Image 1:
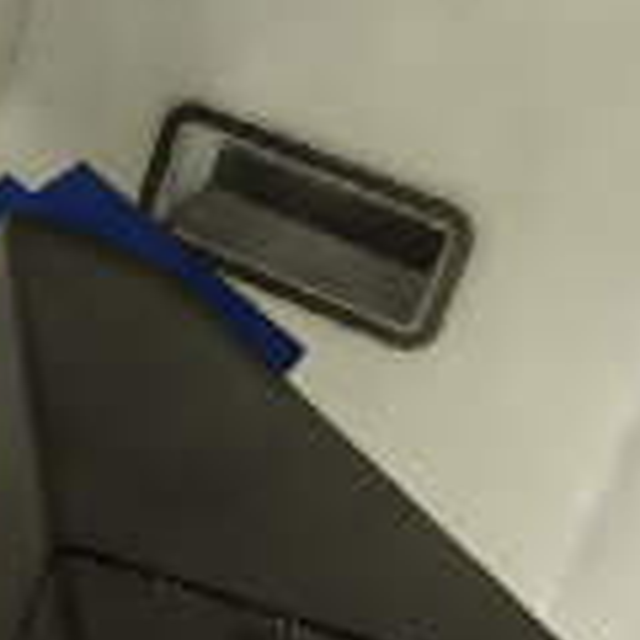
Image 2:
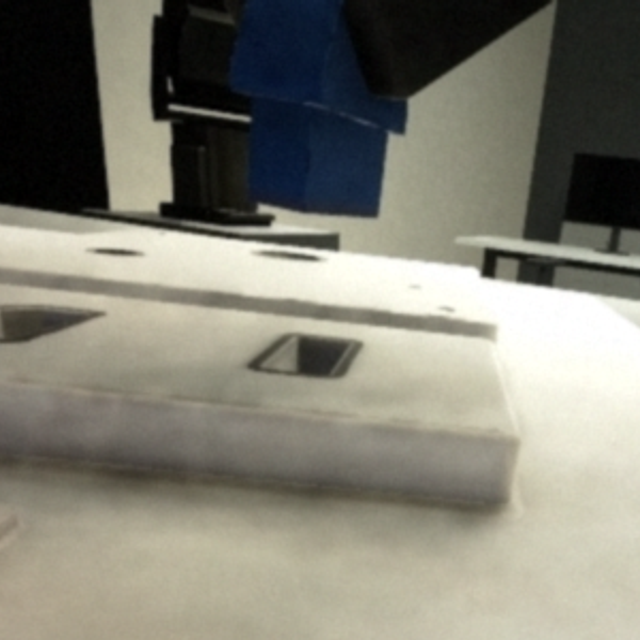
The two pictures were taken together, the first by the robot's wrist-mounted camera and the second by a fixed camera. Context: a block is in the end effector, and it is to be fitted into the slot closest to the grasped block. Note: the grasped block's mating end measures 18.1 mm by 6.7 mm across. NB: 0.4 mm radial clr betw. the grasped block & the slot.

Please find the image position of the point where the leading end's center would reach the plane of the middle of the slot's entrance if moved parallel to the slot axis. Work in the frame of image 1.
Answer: (250, 221)

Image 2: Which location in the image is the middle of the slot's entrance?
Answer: (311, 353)

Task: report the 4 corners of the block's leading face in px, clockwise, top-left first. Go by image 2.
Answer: (246, 201), (329, 208), (378, 218), (304, 213)

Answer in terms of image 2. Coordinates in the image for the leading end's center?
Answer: (318, 210)

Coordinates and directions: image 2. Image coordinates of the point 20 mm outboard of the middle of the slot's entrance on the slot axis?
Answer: (315, 179)

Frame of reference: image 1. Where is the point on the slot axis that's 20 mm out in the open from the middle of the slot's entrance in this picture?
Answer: (199, 312)

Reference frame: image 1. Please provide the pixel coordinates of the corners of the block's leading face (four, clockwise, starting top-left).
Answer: (82, 159), (309, 350), (247, 421), (29, 235)

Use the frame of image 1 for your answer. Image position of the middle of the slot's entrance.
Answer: (297, 225)

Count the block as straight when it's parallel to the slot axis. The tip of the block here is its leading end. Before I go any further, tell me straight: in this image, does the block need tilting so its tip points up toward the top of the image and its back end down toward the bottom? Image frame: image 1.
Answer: No

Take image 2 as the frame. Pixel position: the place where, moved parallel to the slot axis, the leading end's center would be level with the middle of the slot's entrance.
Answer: (314, 359)

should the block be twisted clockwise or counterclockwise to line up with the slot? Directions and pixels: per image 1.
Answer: counterclockwise

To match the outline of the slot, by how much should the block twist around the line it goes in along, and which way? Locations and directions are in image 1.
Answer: Anticlockwise, 18°.

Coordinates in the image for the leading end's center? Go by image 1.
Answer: (164, 290)
